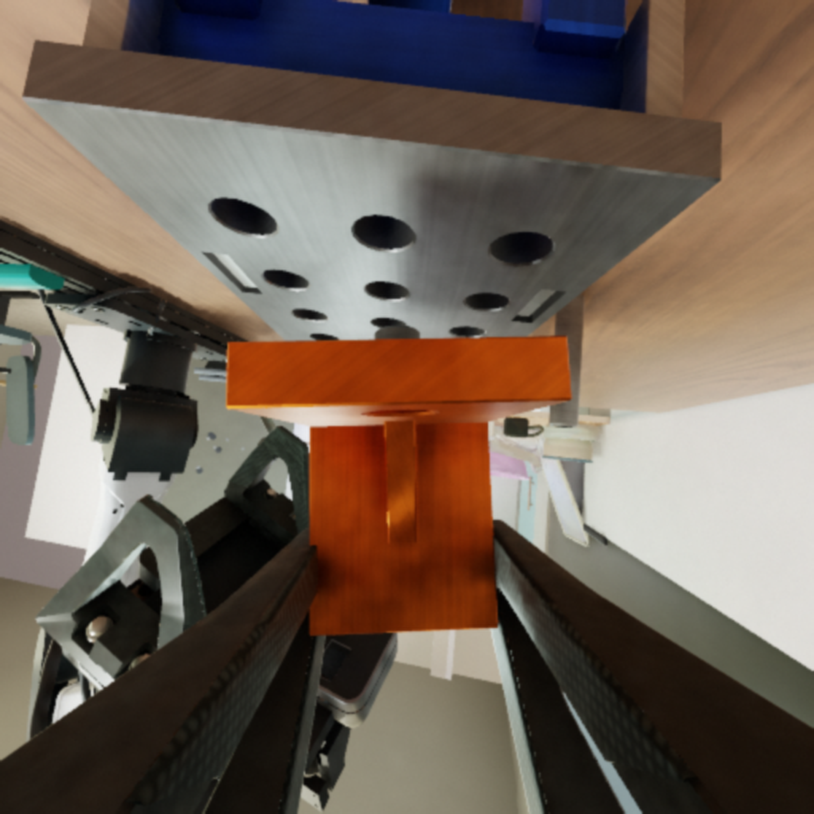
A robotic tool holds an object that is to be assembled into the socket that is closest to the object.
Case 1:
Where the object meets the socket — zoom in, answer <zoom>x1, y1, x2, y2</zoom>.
<zoom>300, 180, 650, 530</zoom>
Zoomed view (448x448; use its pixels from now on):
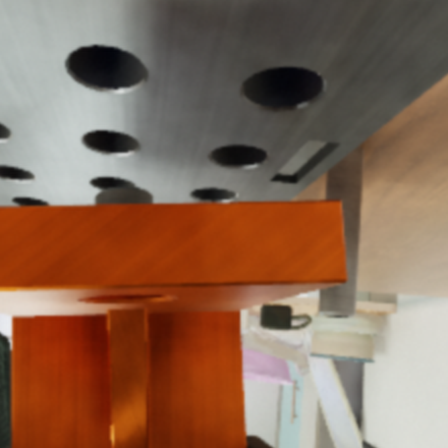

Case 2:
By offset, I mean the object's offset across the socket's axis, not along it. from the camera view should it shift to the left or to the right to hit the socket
to the left

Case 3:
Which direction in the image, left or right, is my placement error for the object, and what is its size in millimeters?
Right, 3 mm

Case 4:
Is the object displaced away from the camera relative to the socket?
No

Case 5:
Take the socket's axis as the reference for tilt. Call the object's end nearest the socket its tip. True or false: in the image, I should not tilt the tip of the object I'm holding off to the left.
True

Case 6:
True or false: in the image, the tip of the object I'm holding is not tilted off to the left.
False

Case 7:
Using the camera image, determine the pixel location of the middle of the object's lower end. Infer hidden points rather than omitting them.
(123, 194)

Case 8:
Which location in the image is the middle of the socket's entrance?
(111, 143)

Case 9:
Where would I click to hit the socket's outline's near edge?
(111, 131)

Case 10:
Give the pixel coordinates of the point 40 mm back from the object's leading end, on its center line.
(129, 435)

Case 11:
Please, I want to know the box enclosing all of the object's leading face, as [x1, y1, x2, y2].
[94, 185, 153, 203]

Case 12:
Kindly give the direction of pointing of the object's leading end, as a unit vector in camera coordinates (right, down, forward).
[-0.03, -0.99, 0.10]

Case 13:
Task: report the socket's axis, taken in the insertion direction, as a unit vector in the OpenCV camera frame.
[0.10, -0.99, 0.10]

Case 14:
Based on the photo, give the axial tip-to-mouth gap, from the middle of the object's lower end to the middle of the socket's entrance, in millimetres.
11 mm

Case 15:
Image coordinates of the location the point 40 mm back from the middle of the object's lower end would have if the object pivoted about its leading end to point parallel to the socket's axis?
(98, 434)

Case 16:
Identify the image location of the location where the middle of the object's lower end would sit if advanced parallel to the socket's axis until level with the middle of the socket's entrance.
(130, 130)
